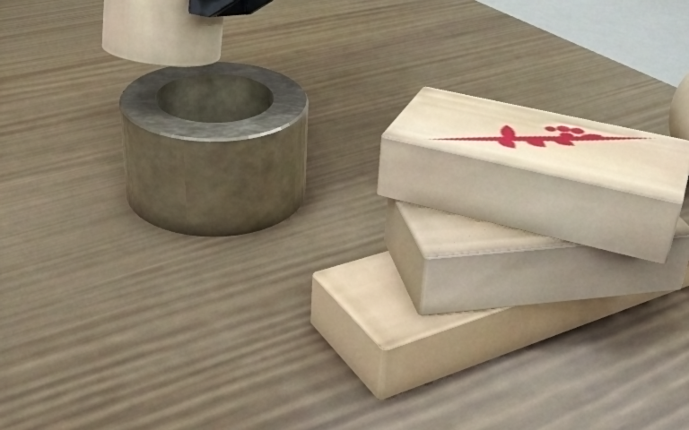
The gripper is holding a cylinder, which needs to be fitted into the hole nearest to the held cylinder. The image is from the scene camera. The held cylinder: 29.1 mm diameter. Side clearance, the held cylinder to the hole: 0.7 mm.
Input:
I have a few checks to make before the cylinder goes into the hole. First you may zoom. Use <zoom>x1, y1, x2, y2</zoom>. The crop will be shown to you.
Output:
<zoom>0, 0, 360, 360</zoom>
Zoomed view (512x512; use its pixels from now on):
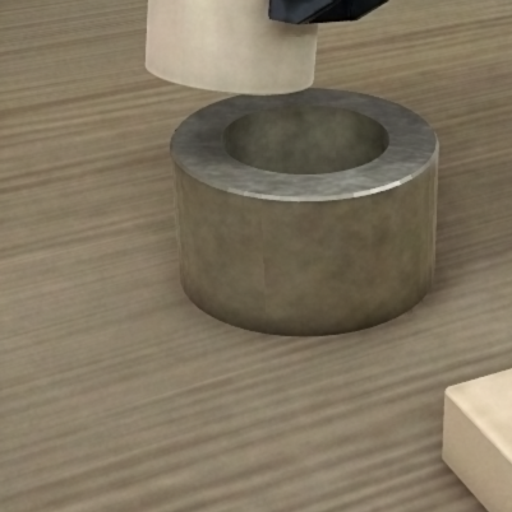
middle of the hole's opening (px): (305, 138)
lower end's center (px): (230, 73)
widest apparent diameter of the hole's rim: 169 px
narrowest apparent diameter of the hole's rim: 69 px
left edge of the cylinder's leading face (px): (145, 65)
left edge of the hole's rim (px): (220, 139)
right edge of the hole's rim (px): (389, 136)
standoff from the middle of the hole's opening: 12.4 mm
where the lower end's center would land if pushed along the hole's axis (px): (233, 138)
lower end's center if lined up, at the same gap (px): (304, 73)
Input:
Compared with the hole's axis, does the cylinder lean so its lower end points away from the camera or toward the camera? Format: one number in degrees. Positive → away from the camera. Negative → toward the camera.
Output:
-8.6
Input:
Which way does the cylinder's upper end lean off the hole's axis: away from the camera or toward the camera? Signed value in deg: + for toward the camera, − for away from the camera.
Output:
-8.6
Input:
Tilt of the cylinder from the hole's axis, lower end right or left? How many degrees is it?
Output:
left, 6.2°
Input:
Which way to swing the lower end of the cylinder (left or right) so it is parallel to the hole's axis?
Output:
right
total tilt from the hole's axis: 10.6°
